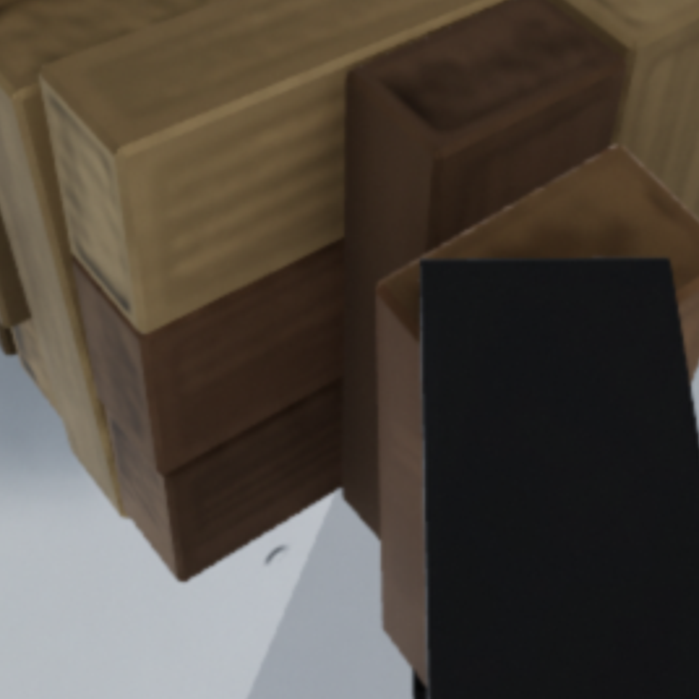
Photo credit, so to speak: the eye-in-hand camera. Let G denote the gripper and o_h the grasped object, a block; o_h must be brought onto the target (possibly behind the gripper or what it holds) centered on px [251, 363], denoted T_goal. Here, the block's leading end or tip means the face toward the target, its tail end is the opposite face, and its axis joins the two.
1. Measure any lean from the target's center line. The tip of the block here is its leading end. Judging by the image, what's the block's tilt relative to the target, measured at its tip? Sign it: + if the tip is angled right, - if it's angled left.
4°
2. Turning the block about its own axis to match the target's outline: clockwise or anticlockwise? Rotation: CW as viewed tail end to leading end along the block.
Clockwise
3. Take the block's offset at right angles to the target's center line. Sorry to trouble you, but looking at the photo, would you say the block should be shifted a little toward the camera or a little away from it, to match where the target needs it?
away
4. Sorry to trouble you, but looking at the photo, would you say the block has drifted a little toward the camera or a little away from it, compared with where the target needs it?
toward
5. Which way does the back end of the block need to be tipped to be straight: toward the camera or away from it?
The back end needs to be tipped toward the camera.
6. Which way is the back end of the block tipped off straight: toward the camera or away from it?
The back end is tipped away from the camera.
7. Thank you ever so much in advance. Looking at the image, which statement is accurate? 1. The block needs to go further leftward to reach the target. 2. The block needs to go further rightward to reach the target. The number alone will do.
1
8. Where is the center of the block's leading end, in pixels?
(475, 429)
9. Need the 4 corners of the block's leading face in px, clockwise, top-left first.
(370, 280), (620, 135), (536, 515), (379, 625)
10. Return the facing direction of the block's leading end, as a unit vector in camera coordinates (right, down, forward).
[-0.61, -0.69, 0.39]
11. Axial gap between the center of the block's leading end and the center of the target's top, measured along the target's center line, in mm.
23.0 mm
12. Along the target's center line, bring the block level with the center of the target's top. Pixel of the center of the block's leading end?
(326, 275)
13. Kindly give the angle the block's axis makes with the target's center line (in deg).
5 deg
